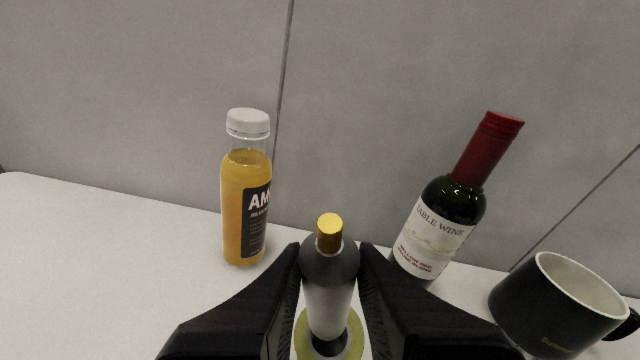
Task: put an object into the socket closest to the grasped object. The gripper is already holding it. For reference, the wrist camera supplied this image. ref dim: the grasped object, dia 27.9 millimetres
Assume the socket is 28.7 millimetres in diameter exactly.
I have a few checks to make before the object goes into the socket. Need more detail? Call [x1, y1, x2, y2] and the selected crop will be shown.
[240, 220, 380, 360]
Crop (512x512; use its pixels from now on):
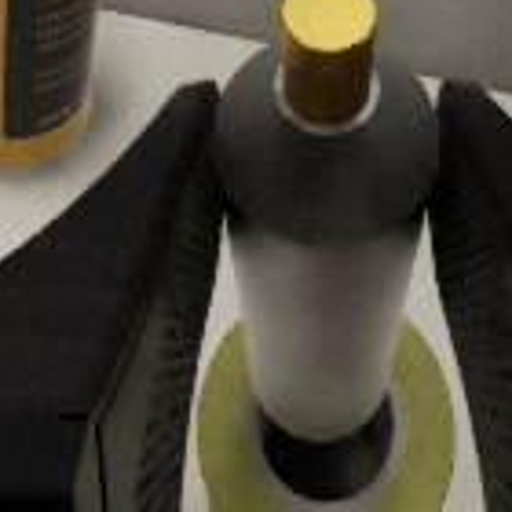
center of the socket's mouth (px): (325, 418)
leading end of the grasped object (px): (319, 361)
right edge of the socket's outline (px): (393, 418)
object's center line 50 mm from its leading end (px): (321, 272)
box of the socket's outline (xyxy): [257, 342, 393, 502]
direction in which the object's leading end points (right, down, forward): [0.01, 0.71, 0.70]
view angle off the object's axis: 14°
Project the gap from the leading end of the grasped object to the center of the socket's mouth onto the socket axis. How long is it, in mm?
Can't tell exactly when looking along the axis: roughly 2 to 25 mm. A side view would settle it.
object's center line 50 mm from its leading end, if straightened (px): (325, 273)
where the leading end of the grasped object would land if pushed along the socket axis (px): (318, 380)
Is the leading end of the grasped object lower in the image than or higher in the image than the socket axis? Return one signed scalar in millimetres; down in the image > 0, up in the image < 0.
-6.9
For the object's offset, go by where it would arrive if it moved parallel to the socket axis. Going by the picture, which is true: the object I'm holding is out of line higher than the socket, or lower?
higher
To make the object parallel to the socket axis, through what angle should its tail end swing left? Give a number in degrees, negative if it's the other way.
-1
